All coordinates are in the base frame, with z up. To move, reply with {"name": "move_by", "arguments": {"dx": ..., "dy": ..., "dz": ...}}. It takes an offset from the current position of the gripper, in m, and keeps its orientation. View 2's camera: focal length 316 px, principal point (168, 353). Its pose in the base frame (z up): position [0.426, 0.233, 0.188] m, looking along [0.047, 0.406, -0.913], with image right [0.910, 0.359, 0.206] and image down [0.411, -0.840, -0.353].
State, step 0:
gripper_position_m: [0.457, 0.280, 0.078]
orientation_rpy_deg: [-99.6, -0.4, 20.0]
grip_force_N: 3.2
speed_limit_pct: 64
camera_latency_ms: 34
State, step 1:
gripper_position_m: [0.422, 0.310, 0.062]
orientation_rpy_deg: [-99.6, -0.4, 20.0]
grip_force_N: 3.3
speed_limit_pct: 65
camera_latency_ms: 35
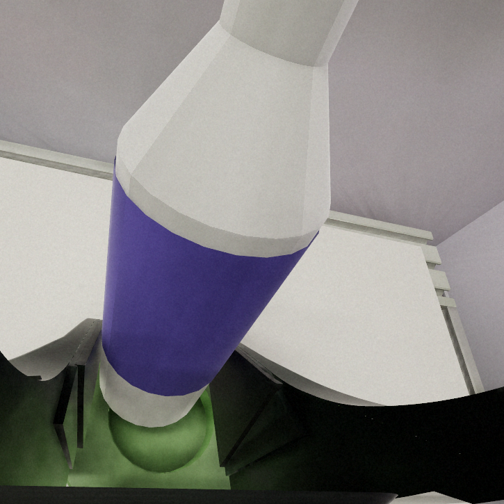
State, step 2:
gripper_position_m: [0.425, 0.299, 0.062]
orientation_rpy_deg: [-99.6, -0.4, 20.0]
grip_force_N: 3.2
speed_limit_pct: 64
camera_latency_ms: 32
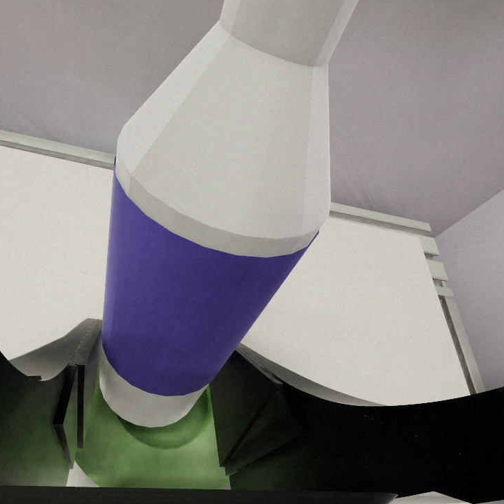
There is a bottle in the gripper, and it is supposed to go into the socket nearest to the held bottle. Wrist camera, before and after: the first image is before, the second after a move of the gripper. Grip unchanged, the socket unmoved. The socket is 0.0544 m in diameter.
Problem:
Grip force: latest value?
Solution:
3.2 N
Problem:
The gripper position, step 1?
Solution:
[0.422, 0.310, 0.062]
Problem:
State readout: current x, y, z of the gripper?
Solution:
[0.425, 0.299, 0.062]
